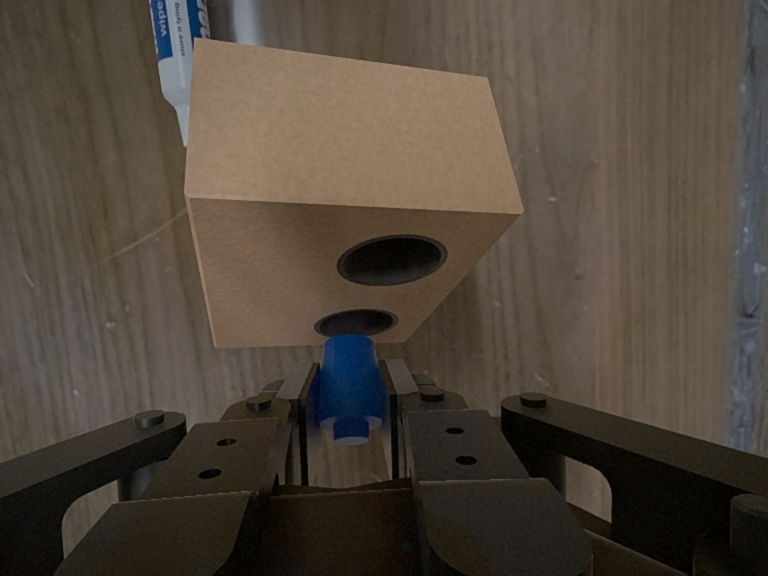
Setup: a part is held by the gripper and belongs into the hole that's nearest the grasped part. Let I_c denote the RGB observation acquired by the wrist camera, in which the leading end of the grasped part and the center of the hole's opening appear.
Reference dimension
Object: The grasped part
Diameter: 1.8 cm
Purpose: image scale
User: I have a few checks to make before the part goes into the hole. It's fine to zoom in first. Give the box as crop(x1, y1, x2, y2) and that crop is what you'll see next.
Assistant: crop(280, 290, 480, 490)
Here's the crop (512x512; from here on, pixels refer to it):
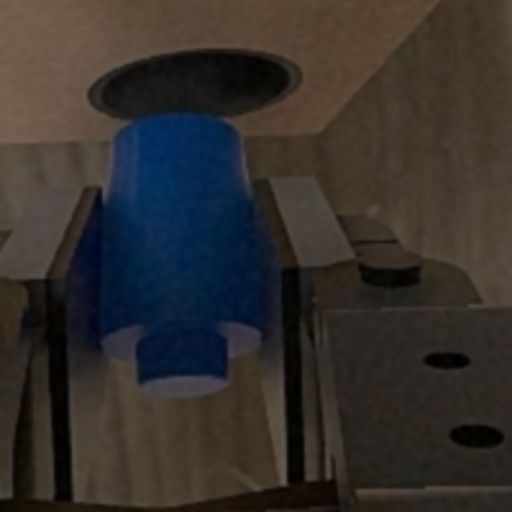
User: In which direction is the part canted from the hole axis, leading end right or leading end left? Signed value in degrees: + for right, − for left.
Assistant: +3
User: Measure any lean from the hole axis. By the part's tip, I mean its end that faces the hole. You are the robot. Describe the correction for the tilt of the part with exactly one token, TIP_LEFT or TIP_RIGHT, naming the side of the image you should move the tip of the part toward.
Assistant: TIP_LEFT
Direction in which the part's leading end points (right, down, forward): [-0.06, -0.85, 0.52]
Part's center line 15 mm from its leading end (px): x=180, y=264
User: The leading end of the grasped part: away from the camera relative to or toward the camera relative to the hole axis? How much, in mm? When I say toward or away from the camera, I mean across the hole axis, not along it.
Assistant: Away, 10 mm
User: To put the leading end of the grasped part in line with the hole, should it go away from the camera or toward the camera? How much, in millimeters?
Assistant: Toward, 10 mm
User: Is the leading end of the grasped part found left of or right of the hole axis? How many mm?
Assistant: Left, 3 mm
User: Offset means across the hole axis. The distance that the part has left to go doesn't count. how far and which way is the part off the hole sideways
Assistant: 3 mm left
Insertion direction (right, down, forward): [-0.11, -0.91, 0.40]
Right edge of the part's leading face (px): x=242, y=137
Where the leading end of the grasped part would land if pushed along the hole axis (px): x=175, y=118
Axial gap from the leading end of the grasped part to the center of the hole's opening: 3 mm
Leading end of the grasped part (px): x=177, y=140
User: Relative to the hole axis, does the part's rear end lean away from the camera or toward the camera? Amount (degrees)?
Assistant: Toward, 7°
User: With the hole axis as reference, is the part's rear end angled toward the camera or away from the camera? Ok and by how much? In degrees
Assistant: Toward, 7°
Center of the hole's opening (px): x=196, y=89
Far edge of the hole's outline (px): x=198, y=118
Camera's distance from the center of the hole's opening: 13.6 cm
